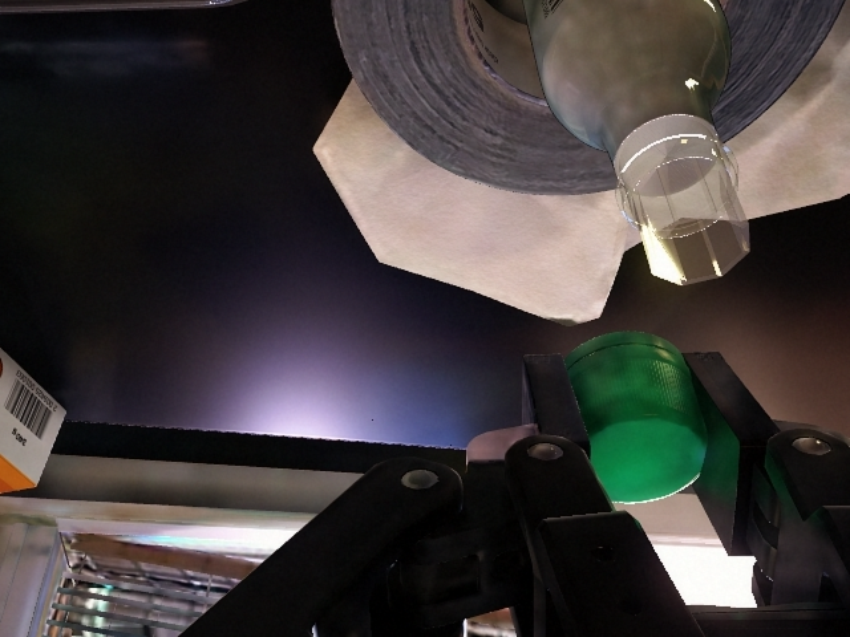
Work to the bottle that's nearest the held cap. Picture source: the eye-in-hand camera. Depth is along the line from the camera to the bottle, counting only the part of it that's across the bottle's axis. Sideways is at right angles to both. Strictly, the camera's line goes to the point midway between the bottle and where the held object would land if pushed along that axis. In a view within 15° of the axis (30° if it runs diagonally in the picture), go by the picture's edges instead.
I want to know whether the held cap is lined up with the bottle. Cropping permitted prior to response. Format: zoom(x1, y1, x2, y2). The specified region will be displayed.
zoom(310, 127, 820, 637)
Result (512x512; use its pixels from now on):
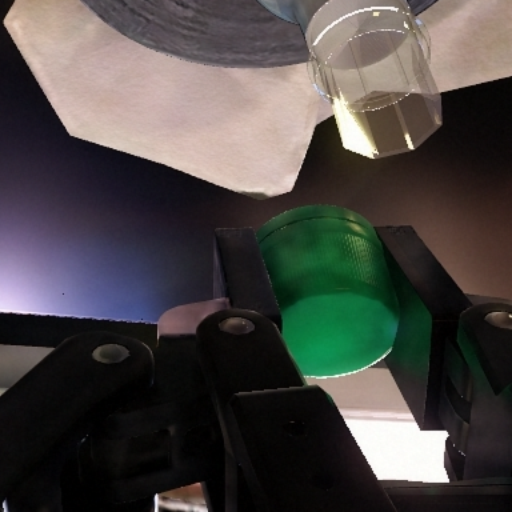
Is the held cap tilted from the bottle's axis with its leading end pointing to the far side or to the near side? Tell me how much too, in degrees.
Far side, 9 degrees
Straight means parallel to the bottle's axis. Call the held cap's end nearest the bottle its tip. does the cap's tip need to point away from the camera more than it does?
no
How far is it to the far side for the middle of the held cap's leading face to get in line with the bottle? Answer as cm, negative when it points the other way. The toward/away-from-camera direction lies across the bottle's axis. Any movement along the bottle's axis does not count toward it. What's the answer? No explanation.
-0.5
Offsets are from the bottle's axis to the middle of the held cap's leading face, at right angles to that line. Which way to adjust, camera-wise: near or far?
Near.
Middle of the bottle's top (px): (390, 123)
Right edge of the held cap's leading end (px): (377, 235)
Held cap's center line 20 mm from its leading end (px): (329, 333)
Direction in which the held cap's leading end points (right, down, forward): [0.02, -0.65, 0.76]
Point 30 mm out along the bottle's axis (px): (432, 242)
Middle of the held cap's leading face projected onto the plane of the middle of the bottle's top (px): (292, 168)
